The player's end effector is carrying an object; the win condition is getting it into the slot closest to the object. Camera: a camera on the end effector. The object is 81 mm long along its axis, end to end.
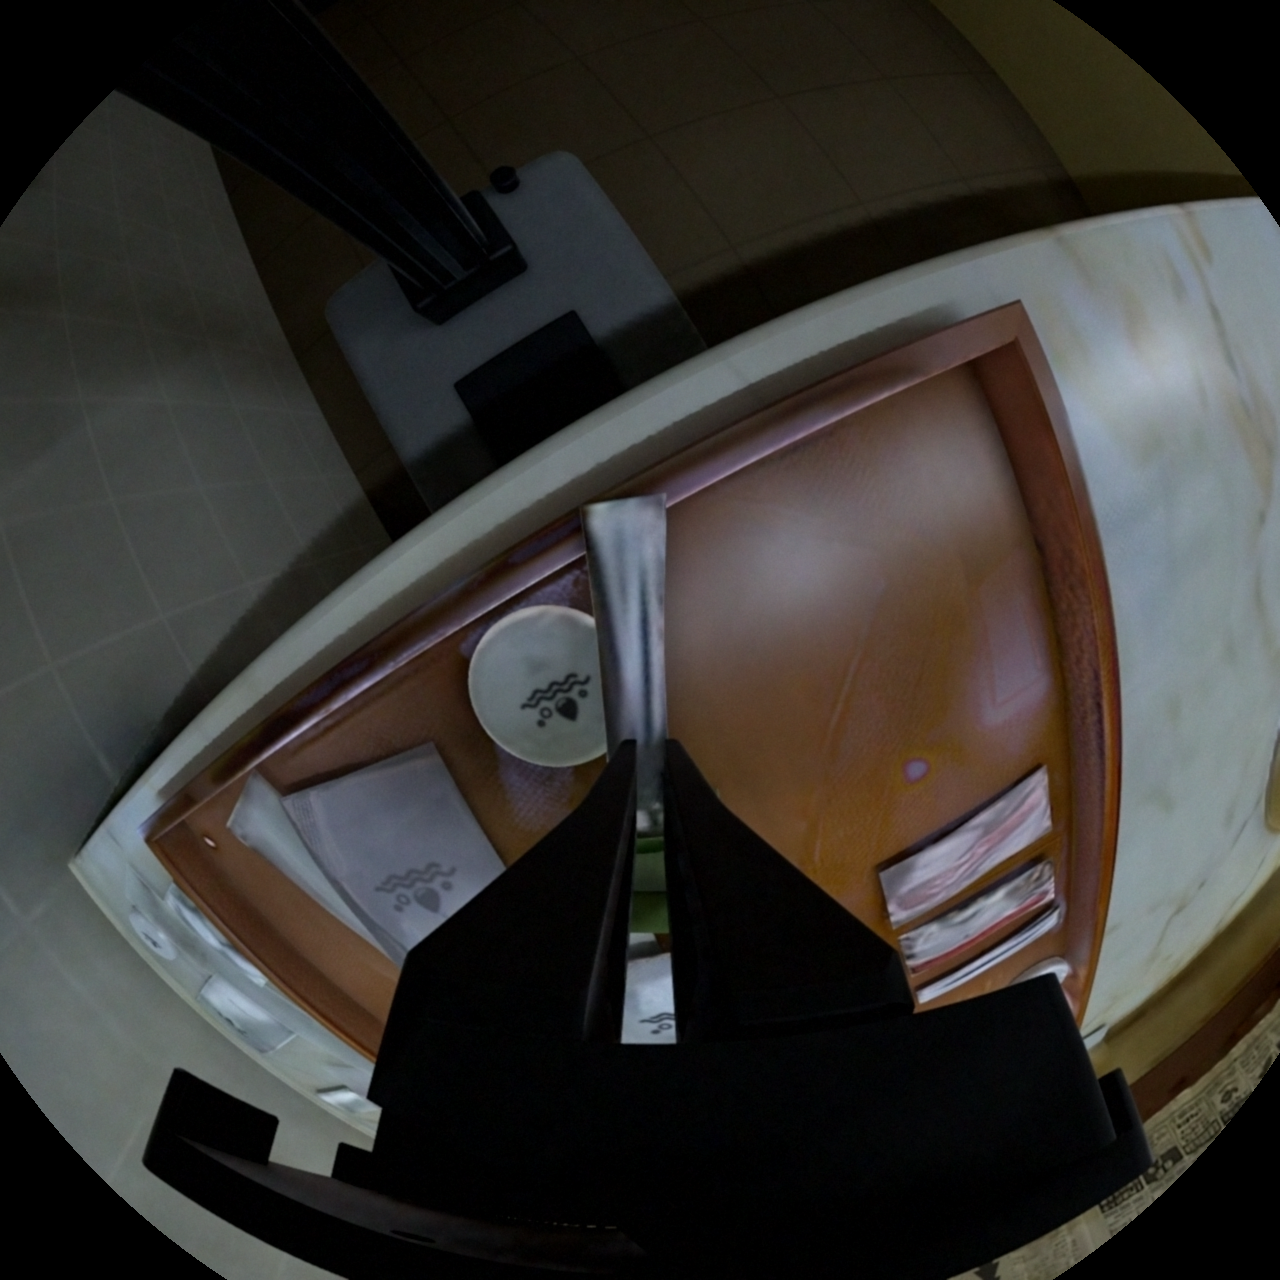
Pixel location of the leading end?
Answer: x=644, y=841
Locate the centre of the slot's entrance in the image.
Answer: x=643, y=846
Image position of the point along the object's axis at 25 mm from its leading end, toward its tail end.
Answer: x=638, y=754
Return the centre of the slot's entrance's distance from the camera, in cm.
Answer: 13.1 cm
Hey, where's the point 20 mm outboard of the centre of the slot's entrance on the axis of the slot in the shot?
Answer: x=638, y=779
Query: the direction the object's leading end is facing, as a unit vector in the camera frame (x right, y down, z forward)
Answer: [0.05, 0.95, 0.30]
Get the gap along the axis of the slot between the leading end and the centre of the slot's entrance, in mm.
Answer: 0
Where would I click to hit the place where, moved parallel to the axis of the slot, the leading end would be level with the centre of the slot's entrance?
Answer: x=644, y=841
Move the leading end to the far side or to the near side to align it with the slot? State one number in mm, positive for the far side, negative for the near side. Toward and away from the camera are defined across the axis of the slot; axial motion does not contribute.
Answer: -2
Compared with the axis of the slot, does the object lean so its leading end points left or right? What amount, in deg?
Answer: 0°
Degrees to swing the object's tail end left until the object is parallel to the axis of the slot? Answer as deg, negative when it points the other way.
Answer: 0
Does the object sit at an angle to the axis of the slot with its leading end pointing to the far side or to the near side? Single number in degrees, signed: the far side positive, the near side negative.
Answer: 0
